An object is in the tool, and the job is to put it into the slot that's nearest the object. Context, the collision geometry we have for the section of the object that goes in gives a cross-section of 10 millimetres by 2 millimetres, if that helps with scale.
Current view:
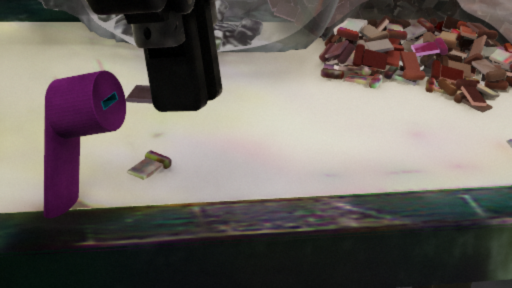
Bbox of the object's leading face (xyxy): [125, 84, 136, 102]
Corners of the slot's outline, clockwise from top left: (102, 101), (114, 92), (117, 99), (104, 109)
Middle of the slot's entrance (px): (109, 100)
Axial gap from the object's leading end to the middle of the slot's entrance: 7.7 mm
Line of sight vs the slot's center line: 58°

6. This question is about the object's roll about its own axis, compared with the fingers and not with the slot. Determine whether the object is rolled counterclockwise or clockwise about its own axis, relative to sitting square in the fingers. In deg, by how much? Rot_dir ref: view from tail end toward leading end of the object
Counterclockwise, 19°
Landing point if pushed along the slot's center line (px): (115, 96)

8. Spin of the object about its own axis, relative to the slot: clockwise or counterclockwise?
Counterclockwise

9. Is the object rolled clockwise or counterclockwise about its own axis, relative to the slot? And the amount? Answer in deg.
Counterclockwise, 14°

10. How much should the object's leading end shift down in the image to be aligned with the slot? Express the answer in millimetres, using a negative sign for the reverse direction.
1.5

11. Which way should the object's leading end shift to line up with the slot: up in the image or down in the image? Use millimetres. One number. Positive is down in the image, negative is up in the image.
1.5
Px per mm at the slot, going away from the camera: 1.3
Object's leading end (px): (131, 93)

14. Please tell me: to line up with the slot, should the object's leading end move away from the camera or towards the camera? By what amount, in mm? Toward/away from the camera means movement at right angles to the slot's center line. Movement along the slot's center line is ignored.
Towards, 4.7 mm
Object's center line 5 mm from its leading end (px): (141, 93)

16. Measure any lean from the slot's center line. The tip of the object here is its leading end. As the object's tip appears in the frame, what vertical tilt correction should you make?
Tip tilted down
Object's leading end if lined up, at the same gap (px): (125, 97)
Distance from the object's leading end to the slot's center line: 4.9 mm
